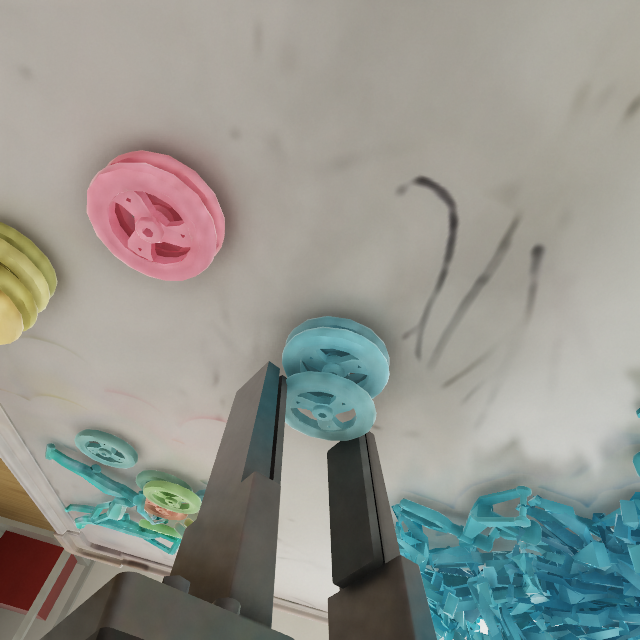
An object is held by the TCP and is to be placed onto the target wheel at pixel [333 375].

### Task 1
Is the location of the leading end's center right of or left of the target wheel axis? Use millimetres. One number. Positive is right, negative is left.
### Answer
-0.3
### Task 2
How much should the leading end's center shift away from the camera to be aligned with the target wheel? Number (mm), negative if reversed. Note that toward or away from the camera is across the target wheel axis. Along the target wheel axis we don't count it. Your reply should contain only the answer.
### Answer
-12.4
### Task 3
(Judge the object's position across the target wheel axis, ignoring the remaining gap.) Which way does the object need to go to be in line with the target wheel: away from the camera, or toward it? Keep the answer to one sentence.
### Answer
It needs to go toward the camera.
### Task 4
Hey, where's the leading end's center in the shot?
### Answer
(325, 401)
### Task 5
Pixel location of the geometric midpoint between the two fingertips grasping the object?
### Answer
(307, 416)
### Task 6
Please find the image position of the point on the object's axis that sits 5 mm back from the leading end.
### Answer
(322, 415)
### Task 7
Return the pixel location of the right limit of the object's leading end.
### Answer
(375, 413)
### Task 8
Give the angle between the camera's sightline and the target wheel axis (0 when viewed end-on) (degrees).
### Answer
53
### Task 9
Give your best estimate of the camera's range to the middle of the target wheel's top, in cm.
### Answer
12.4 cm
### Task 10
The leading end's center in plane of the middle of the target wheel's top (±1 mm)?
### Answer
Yes
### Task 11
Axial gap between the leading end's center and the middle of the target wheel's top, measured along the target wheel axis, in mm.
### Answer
0.7 mm
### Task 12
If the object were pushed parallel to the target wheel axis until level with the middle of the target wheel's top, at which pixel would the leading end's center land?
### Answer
(326, 399)
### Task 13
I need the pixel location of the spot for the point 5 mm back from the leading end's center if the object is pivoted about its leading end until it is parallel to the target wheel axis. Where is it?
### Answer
(322, 415)
